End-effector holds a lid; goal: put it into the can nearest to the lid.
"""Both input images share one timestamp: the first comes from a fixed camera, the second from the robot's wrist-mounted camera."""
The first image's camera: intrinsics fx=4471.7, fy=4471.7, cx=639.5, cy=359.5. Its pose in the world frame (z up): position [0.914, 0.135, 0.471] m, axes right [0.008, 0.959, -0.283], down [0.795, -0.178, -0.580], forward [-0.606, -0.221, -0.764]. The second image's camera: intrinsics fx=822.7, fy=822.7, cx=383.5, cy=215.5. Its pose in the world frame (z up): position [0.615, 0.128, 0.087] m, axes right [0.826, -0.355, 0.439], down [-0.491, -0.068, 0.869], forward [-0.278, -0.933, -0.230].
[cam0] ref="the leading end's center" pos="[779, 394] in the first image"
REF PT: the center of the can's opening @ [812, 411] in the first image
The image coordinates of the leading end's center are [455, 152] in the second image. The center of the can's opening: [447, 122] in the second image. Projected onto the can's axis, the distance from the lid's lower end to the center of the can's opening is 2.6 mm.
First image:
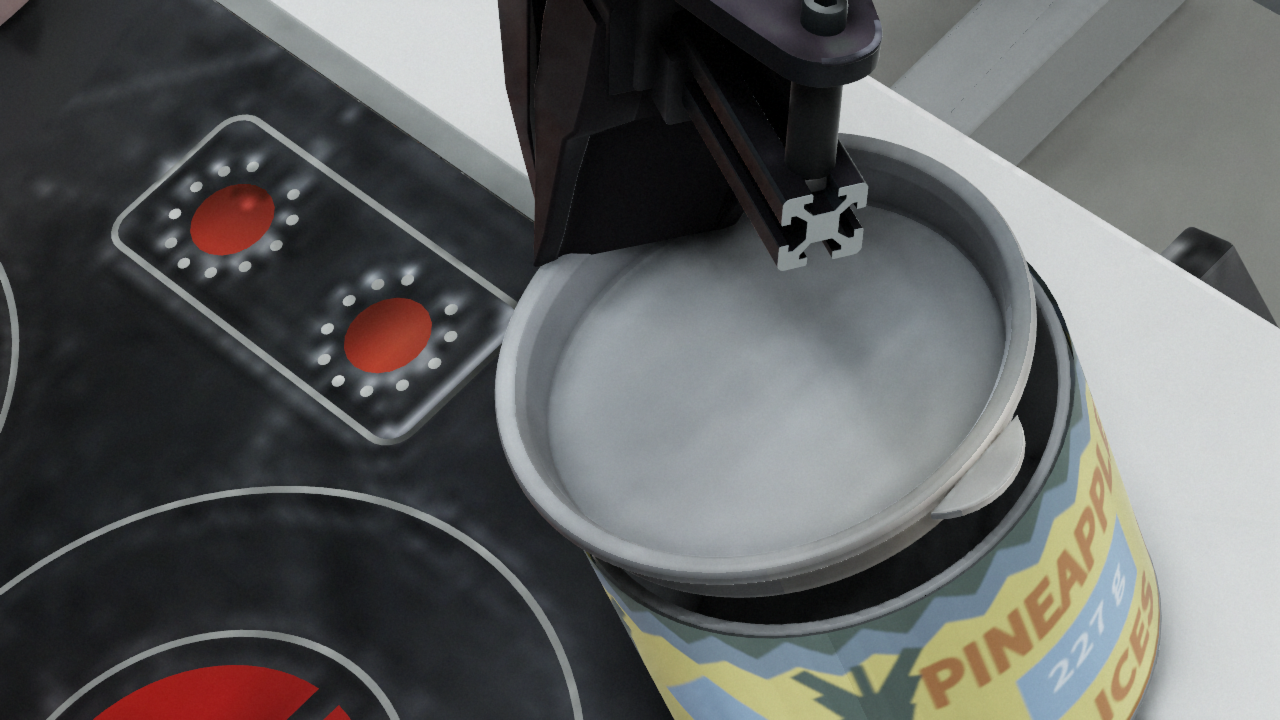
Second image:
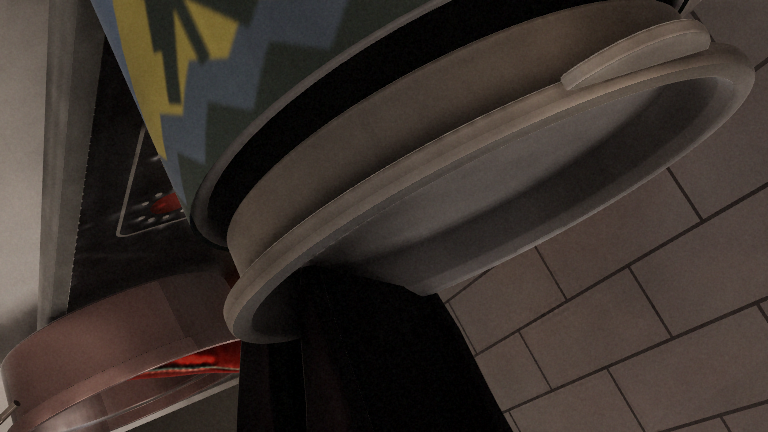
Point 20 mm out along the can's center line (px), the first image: [768, 312]
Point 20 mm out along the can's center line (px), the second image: [529, 274]
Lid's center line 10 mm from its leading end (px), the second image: [492, 225]
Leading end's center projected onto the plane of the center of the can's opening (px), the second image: [445, 133]
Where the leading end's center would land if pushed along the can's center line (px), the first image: [785, 407]

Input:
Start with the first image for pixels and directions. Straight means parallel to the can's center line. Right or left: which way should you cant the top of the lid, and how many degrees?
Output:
Left, 2 degrees

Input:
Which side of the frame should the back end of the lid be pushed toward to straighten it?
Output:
Left

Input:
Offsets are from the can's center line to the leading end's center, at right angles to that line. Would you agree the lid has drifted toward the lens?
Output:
No

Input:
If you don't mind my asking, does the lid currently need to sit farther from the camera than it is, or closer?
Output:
closer

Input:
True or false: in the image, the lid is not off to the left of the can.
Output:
False

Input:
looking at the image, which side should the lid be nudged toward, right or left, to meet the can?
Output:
right

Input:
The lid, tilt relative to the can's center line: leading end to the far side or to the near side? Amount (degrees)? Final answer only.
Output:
1° to the near side

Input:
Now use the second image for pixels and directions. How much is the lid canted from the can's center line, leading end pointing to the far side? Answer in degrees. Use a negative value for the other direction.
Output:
+1
